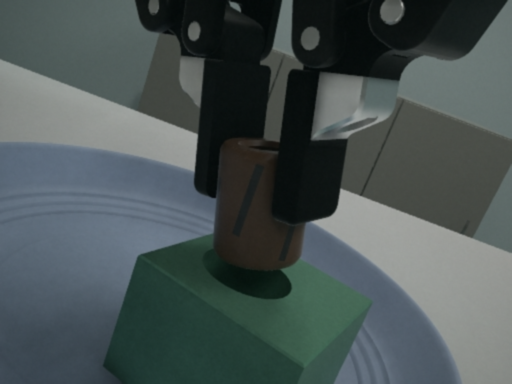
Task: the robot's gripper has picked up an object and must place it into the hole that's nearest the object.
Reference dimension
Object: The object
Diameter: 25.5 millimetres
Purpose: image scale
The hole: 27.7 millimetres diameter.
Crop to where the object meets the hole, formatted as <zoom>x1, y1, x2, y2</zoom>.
<zoom>170, 130, 400, 360</zoom>
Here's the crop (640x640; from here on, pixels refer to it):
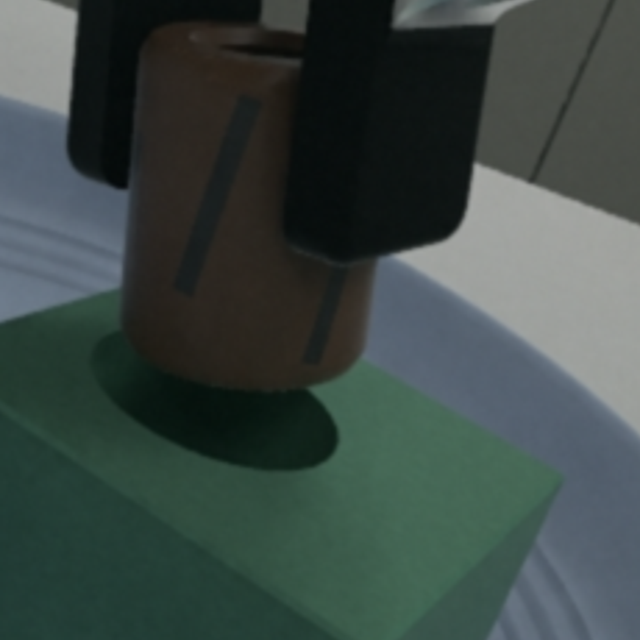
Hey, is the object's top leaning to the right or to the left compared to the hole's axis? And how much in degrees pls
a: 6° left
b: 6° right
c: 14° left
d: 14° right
c
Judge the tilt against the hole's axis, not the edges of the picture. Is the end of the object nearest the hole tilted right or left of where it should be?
right
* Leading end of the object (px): [241, 344]
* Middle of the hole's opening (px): [215, 394]
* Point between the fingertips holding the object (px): [256, 207]
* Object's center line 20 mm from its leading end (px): [260, 157]
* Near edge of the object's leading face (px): [222, 391]
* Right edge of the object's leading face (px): [362, 362]
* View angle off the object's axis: 68°
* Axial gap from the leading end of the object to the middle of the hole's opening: 7 mm
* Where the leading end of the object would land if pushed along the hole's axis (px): [218, 402]
